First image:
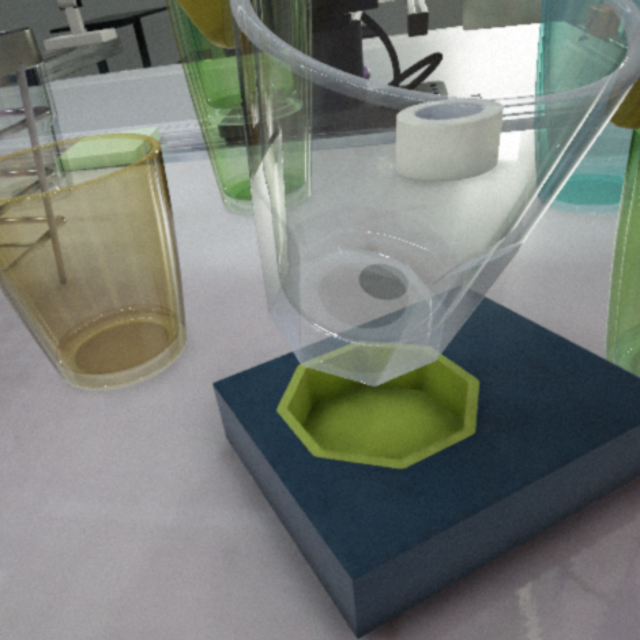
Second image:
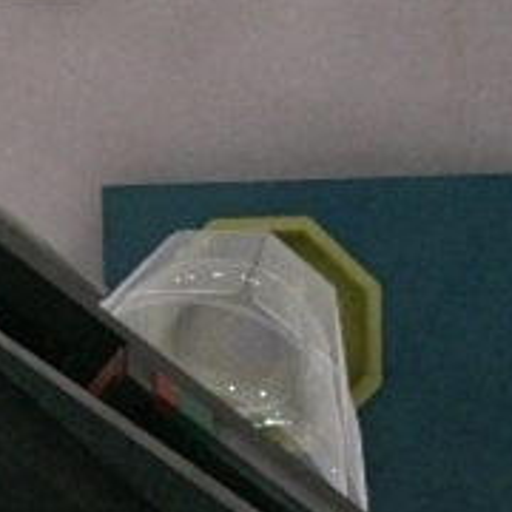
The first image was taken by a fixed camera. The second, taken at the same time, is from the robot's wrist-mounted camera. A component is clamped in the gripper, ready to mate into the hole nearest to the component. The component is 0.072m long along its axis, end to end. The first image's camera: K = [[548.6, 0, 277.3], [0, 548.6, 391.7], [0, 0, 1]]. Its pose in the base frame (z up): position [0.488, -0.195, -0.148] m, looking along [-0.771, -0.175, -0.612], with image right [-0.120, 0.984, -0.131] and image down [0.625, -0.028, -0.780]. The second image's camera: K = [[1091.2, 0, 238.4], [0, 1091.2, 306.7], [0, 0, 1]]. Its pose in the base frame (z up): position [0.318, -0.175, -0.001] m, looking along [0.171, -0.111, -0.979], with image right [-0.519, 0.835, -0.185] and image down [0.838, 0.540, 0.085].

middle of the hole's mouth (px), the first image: (377, 395)
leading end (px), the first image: (358, 312)
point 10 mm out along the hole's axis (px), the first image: (376, 367)
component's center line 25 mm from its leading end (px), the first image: (377, 237)
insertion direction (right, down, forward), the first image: [0.13, 0.78, 0.61]
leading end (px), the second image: (231, 328)
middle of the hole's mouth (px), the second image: (262, 335)
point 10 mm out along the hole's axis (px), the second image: (255, 340)
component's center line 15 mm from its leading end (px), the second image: (219, 362)
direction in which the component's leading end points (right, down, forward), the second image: [0.15, -0.43, 0.89]
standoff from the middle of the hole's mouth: 26.1 mm
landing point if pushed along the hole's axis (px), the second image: (252, 316)
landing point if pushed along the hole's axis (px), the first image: (362, 390)
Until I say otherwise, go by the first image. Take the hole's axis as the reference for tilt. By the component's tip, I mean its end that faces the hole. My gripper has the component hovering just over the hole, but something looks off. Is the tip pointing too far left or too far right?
Too far left.
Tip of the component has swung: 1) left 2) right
1
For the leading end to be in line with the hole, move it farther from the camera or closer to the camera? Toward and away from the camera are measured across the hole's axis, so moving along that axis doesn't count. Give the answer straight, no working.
closer
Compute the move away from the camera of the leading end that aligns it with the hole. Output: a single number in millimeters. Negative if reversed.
-2.6
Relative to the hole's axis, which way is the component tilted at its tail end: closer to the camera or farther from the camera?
closer
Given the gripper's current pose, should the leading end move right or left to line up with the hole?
right
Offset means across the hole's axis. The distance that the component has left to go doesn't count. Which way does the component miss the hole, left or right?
left
